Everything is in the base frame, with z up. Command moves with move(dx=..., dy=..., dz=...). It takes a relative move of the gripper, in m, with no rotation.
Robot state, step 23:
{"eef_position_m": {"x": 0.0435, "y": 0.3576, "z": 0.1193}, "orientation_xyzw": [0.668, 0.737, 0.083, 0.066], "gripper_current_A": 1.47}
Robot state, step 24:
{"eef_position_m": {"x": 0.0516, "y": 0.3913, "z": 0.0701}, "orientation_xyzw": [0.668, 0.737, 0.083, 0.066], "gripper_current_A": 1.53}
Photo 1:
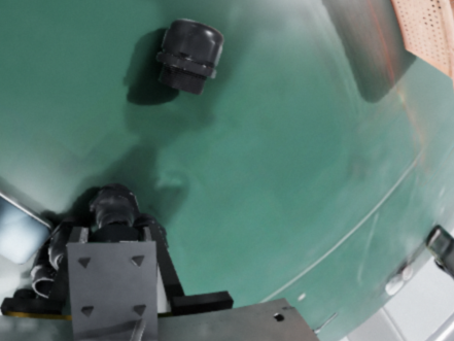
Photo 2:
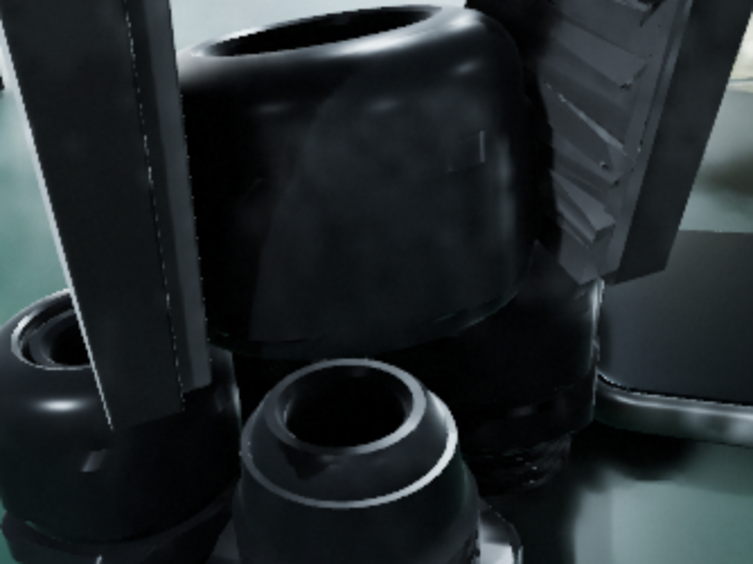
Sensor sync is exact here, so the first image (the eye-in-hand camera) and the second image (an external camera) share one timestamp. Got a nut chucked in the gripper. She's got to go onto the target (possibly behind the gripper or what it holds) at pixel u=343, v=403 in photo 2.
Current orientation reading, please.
[0.668, 0.737, 0.083, 0.066]

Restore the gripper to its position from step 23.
move(dx=-0.0081, dy=-0.0337, dz=0.0492)

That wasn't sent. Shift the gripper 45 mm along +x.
move(dx=0.0450, dy=0.0000, dz=0.0000)
